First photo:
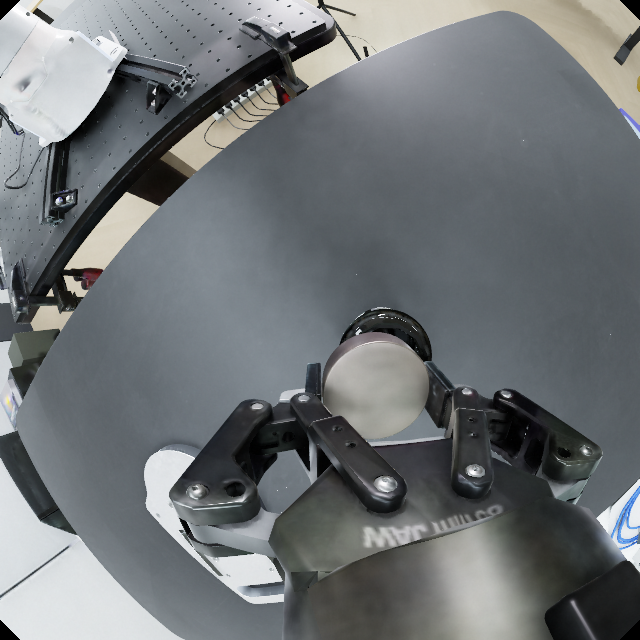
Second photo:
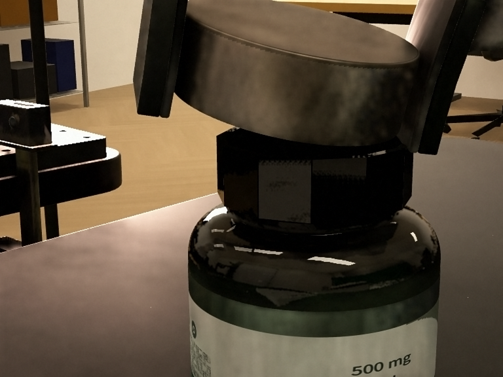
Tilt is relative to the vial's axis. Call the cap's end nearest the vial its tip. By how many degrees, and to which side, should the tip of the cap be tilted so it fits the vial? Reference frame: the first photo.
10° to the right
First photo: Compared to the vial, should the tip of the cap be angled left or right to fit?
Right.
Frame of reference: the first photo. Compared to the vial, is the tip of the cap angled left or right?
Left.
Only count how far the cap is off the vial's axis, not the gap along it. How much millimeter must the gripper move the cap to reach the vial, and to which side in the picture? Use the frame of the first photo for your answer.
9 mm to the right
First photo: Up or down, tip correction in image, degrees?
Down 9°
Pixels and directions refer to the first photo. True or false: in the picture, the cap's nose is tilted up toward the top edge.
True
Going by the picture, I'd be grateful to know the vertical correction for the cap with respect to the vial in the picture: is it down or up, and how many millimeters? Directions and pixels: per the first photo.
Up, 6 mm
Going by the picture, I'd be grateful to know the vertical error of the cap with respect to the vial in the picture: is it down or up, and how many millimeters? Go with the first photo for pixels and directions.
Down, 6 mm
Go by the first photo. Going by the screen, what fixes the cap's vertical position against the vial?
Bring it higher
